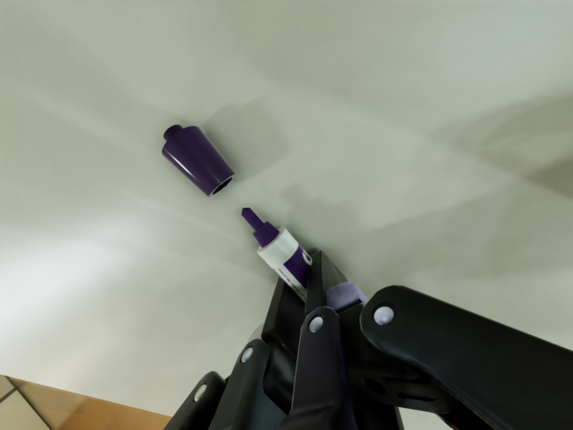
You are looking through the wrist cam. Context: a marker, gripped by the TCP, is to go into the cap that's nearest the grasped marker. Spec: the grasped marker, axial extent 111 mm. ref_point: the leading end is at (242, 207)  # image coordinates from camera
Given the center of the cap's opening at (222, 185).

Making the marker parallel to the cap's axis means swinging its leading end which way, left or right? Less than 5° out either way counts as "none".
none
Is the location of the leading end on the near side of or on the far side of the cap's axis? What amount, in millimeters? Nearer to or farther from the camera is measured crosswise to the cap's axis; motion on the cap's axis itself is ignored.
Hard to tell from this view: somewhere between 12 mm to the near side and 0 mm. I'd look again from closer, or from another side.
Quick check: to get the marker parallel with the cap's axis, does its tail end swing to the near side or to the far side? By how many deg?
0°
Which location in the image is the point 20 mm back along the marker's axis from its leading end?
(271, 240)
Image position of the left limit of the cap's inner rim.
(212, 194)
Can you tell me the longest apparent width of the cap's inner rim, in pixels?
26
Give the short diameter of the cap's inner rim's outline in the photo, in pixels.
4
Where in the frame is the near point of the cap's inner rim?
(221, 184)
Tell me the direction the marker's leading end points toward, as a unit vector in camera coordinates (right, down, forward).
[-0.64, -0.75, -0.16]
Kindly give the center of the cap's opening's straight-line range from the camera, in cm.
9.0 cm
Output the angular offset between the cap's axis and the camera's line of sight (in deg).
81
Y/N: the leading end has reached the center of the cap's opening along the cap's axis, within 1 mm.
No
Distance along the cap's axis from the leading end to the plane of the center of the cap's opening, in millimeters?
13 mm
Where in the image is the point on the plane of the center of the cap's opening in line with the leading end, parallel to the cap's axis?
(221, 185)
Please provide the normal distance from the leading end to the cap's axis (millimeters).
2
